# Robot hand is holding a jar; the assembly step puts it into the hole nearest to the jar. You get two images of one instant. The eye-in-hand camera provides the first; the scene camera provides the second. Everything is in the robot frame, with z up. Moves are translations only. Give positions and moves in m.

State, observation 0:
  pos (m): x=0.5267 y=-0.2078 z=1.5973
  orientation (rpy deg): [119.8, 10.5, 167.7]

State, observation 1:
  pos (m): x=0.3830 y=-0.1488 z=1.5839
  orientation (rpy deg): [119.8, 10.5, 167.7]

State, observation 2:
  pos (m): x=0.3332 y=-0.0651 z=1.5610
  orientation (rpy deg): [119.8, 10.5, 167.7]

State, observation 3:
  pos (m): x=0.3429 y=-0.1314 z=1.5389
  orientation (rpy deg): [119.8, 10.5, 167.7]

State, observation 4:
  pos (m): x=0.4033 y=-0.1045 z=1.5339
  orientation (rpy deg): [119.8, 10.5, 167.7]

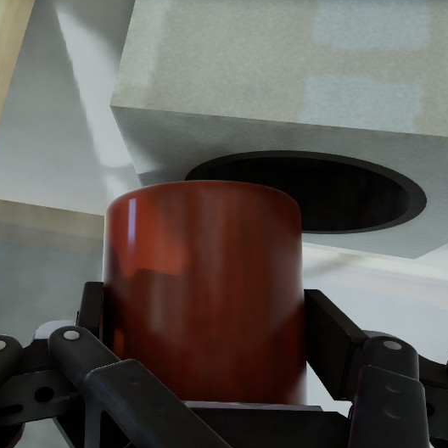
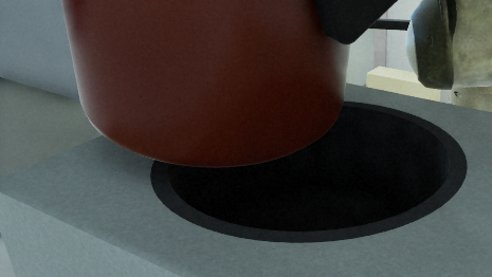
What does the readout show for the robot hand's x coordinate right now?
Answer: 0.4033
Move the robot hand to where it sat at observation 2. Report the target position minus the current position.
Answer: x=-0.0701 y=0.0394 z=0.0271
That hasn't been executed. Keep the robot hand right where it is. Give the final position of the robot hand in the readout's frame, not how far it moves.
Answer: x=0.4033 y=-0.1045 z=1.5339
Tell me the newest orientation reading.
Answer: [119.8, 10.5, 167.7]
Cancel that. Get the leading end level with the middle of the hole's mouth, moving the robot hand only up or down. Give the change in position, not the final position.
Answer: x=0.0000 y=0.0000 z=-0.0081
